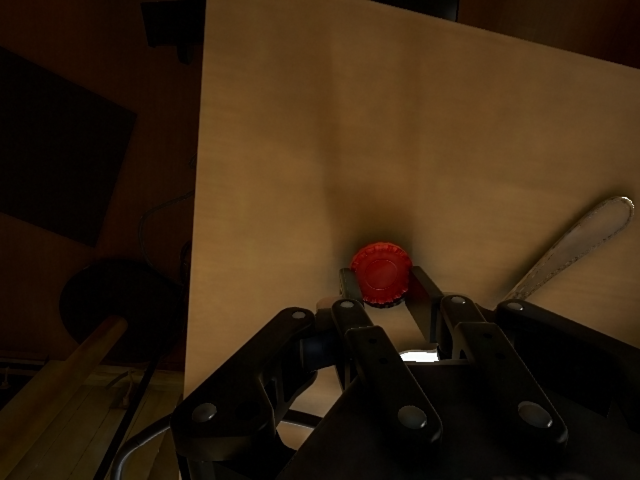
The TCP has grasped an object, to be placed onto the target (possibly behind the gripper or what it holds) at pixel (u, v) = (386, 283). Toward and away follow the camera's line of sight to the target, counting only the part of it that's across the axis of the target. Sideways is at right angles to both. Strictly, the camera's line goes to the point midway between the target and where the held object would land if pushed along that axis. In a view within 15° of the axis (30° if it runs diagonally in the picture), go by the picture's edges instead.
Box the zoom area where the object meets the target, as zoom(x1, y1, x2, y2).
zoom(260, 180, 430, 350)
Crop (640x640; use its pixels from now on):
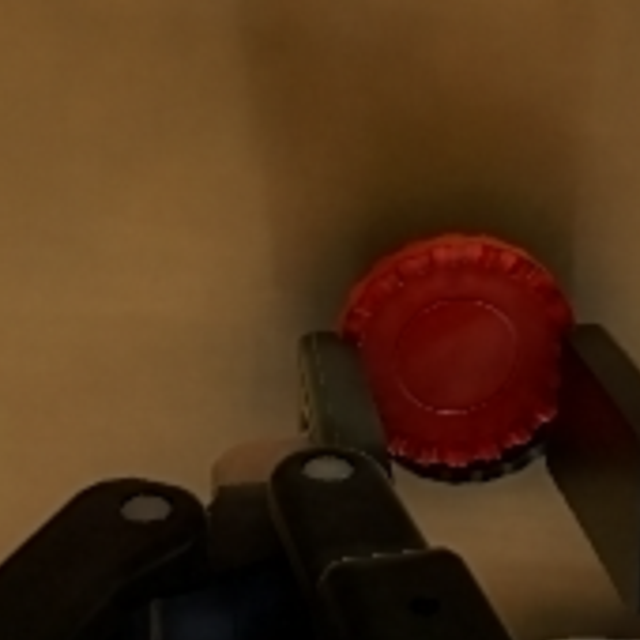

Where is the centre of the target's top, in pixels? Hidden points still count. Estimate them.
(475, 389)

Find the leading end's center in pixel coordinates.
(450, 343)

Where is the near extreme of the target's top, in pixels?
(427, 299)

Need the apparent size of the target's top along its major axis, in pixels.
230

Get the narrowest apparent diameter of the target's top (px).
195

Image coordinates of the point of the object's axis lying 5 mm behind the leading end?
(458, 359)

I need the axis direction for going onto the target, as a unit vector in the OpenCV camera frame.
[-0.07, -0.37, 0.93]

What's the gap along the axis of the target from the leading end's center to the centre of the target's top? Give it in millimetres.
3.1 mm

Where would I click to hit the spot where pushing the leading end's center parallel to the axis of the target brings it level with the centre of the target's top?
(444, 333)

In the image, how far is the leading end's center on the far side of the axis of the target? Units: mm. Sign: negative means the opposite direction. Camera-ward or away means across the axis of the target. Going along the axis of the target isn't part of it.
-10.2

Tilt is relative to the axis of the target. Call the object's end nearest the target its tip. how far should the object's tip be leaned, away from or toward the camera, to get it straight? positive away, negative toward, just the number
-3°

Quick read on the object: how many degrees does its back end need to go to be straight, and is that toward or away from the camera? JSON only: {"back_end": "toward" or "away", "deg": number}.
{"back_end": "away", "deg": 3}

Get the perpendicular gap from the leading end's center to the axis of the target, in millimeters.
10.2
